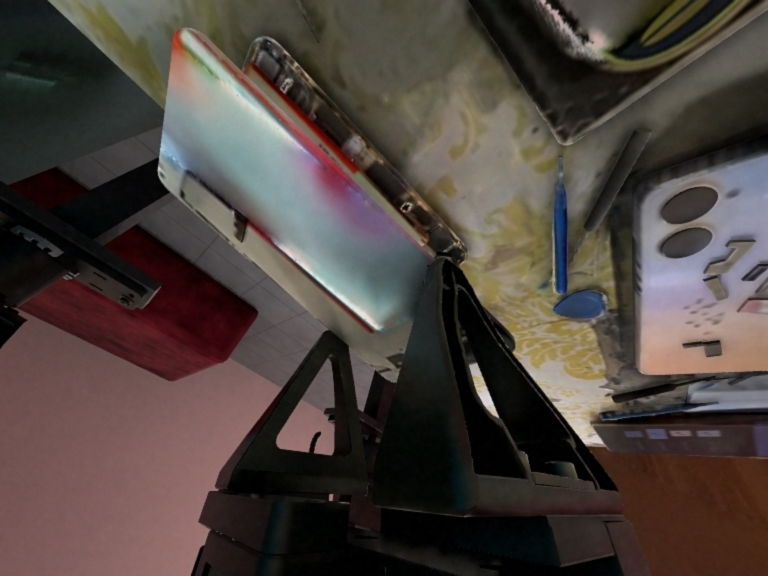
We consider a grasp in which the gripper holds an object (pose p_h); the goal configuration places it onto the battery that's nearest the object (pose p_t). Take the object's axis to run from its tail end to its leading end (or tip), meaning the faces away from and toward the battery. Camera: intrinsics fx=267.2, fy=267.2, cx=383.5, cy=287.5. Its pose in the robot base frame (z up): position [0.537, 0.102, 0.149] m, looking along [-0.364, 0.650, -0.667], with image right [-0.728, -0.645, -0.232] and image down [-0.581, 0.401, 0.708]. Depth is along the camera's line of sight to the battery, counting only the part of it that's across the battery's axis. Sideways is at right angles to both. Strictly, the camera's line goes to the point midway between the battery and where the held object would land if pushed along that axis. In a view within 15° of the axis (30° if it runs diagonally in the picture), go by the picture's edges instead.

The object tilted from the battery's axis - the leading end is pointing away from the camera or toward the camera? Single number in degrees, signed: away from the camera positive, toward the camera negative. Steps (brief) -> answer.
Leading end at x=333, y=256
10 mm back along its center line: x=322, y=268
If it were straight, that would be at x=325, y=271
The difference has a component of 0.7 px toward the camera
At about 1.55 px/mm, that's 0.7 / 1.55 = 0.5 mm
Its tail end leans asin(0.5 / 10) = 3° that way, so its leading end points away from the camera
Answer: 3

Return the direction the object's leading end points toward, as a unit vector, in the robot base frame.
[-0.16, 0.03, -0.99]

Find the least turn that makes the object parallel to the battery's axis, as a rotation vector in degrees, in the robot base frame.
[-2, -9, 0]

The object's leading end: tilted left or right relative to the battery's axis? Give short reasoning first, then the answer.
Leading end at x=333, y=256
10 mm back along its center line: x=322, y=268
If it were straight, that would be at x=325, y=271
The difference has a component of 3.8 px left
At about 2.43 px/mm, that's 3.8 / 2.43 = 1.6 mm
Its tail end leans asin(1.6 / 10) = 9° that way, so its leading end points right
Answer: Right

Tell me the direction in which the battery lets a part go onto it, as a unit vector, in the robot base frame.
[0.00, 0.00, -1.00]

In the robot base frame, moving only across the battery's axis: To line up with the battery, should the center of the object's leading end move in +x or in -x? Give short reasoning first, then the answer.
Move right ≈ -20.3 mm, along [-1.00, -0.10, 0.00]
Move away from the camera ≈ 13.2 mm, along [-0.10, 1.00, 0.00]
x: -20.3 × -1.0 + 13.2 × -0.1 = 19.0 mm
Answer: +x

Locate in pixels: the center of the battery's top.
x=326, y=192

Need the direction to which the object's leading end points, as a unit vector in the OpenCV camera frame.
[0.33, -0.59, 0.73]

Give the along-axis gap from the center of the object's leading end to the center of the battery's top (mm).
52.9

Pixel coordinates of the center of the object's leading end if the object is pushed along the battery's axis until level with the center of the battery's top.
x=366, y=198
